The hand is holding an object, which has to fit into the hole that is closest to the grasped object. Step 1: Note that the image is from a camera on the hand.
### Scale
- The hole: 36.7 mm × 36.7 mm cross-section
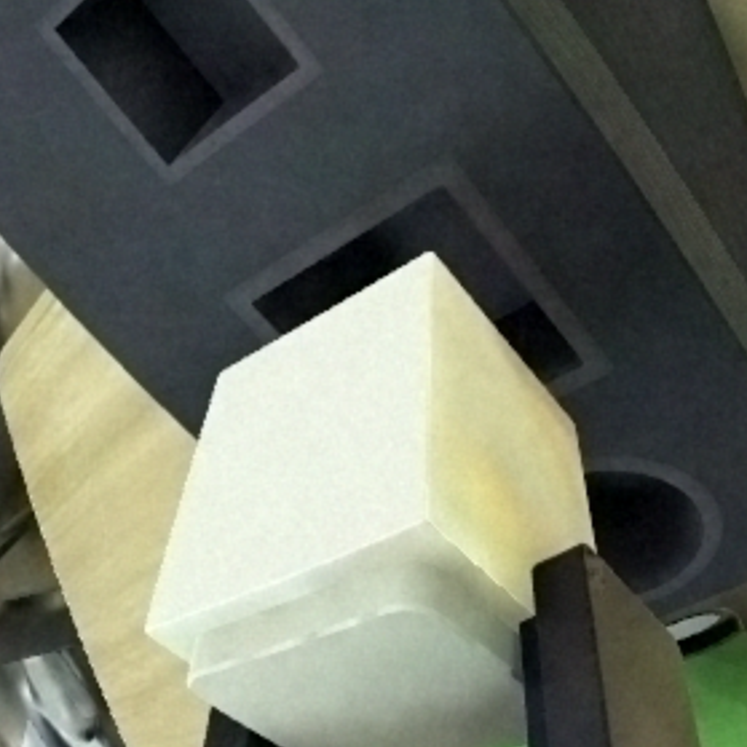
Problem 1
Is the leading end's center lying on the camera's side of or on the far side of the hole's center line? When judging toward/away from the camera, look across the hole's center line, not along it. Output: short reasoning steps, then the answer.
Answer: Leading end at (399, 401), hole at (417, 335)
Gap along the axis ≈ 24.7 mm
Pushed straight in, it lands at (423, 291)
Its miss has a component of 44.2 px towards the camera
Scale that way ≈ 5.49 px/mm
Offset = 44.2 / 5.49 = 8.1 mm
So: camera's side

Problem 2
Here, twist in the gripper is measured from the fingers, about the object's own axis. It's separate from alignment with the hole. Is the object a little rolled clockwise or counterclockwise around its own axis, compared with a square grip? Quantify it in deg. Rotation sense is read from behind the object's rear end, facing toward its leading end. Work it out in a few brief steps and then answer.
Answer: Across its leading end, its midline runs from (300, 451) to (509, 343)
Square in the fingers, that would run from (300, 450) to (510, 343)
So it's rolled about 0°
So: 0 degrees

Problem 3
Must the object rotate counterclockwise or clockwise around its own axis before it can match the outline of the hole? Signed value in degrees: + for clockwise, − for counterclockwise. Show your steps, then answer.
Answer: Across its leading end, its midline runs from (300, 451) to (509, 343)
Matched to the hole, that would run from (303, 453) to (507, 340)
So it's rolled about 2° clockwise
So: -2

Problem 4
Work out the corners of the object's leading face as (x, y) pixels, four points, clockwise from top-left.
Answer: (218, 372), (431, 248), (576, 423), (374, 518)

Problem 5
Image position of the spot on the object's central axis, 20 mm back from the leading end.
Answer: (392, 524)

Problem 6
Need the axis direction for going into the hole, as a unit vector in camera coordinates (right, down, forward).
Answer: [0.10, -0.45, 0.89]

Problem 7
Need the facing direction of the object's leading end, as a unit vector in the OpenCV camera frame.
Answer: [0.00, -0.47, 0.88]
